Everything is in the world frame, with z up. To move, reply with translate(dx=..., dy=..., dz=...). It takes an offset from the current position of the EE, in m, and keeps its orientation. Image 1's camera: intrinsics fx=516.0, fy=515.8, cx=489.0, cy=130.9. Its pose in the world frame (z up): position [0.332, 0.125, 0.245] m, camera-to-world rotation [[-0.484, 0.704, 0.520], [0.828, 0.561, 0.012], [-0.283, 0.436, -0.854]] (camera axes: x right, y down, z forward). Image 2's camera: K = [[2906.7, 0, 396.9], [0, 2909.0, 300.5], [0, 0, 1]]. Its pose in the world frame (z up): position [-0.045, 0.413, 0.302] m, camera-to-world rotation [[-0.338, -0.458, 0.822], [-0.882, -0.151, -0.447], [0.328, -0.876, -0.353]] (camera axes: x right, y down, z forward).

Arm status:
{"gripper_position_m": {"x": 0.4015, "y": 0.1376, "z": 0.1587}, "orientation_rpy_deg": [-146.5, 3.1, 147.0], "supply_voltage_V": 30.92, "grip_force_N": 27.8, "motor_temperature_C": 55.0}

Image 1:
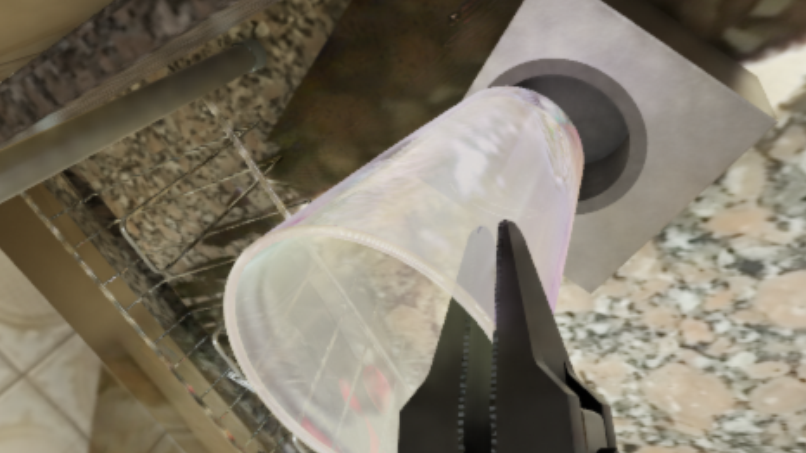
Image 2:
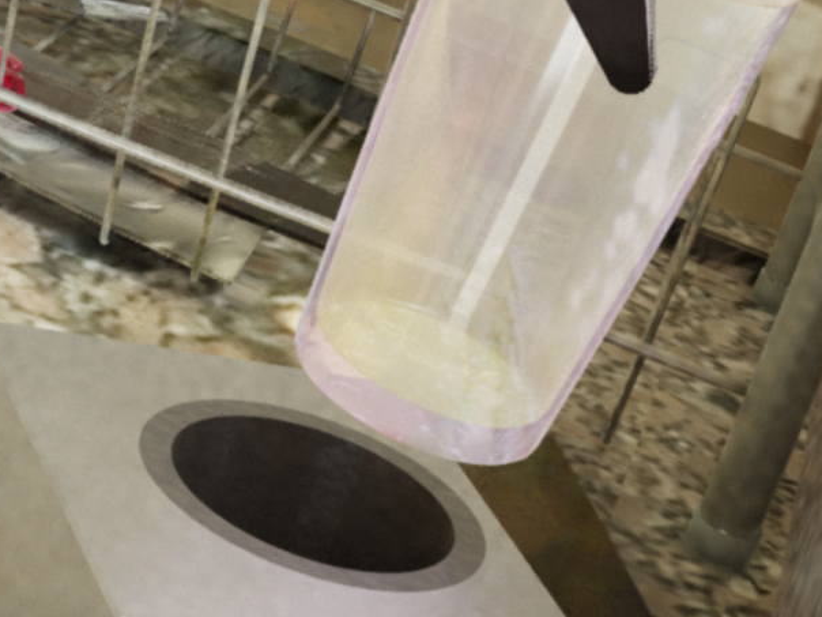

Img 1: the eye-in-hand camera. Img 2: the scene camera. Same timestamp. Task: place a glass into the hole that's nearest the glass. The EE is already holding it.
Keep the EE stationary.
translate(dx=0.0000, dy=0.0000, dz=0.0000)

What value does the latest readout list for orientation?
[-146.5, 3.1, 147.0]

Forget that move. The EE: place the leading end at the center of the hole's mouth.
translate(dx=-0.0006, dy=0.0142, dz=-0.0251)
